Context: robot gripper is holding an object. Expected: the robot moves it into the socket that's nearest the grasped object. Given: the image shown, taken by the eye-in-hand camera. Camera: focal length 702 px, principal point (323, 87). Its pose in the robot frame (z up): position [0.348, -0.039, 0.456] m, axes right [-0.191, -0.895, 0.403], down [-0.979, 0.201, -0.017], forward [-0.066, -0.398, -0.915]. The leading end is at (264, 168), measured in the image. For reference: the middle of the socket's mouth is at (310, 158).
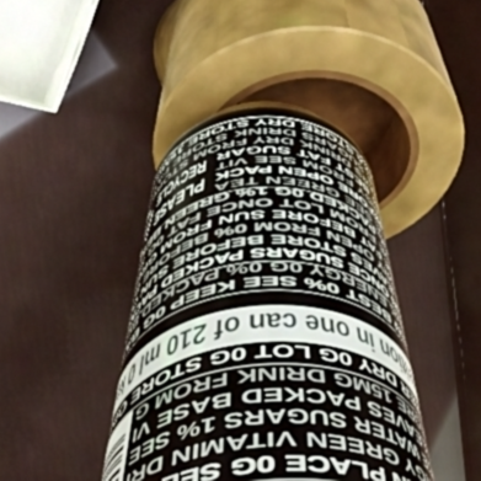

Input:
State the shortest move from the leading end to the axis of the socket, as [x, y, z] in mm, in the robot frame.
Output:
[-7.4, -11.9, 0.5]
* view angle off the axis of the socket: 43°
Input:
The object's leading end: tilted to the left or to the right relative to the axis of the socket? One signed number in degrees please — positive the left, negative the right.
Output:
1
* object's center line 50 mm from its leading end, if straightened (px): (264, 347)
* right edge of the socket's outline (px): (410, 153)
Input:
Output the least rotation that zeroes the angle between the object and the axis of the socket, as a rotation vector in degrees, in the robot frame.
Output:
[-1, -2, 1]
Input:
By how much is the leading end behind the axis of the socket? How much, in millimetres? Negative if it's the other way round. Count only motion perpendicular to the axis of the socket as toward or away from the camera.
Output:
-6.8
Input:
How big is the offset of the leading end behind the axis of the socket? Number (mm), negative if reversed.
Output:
-6.8
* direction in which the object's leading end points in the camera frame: [-0.08, -0.57, 0.82]
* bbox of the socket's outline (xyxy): [209, 78, 410, 226]
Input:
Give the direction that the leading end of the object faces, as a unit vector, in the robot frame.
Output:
[0.52, -0.37, -0.77]
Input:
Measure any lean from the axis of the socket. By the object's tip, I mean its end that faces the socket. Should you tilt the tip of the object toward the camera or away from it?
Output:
toward
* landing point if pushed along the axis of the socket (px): (264, 141)
